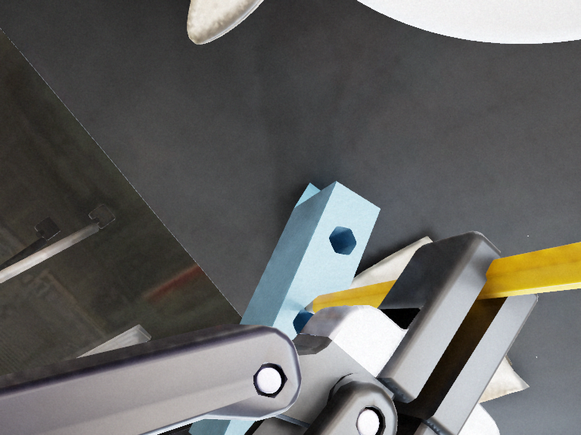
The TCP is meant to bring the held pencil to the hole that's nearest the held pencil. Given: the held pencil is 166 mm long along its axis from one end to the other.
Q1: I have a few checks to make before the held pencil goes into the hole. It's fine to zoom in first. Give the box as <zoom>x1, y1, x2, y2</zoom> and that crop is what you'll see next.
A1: <zoom>230, 260, 330, 360</zoom>
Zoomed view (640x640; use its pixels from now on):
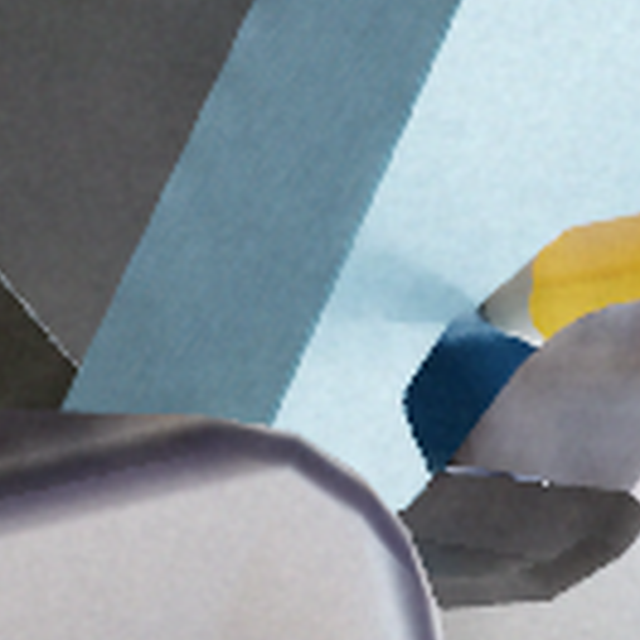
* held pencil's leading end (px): [483, 312]
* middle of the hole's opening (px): [501, 412]
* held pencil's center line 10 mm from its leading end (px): [558, 300]
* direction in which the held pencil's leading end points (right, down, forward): [-0.39, 0.23, 0.89]
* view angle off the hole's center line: 24 degrees
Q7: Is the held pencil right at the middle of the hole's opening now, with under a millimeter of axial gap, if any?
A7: yes
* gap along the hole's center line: 1 mm
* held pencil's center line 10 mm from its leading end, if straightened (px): [556, 300]
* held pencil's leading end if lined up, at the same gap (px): [504, 412]
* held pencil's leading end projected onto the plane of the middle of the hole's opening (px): [479, 312]
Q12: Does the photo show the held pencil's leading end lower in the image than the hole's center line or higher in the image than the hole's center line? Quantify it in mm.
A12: 6 mm higher
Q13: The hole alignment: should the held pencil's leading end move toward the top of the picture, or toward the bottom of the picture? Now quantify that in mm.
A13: 6 mm down
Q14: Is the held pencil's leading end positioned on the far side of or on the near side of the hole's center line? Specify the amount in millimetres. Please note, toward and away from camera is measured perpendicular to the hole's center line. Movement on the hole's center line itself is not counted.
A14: 1 mm to the near side
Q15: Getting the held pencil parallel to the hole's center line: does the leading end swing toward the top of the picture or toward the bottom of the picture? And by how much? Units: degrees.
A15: 0 degrees
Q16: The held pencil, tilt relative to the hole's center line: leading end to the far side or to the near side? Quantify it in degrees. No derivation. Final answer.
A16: 1 degree to the near side
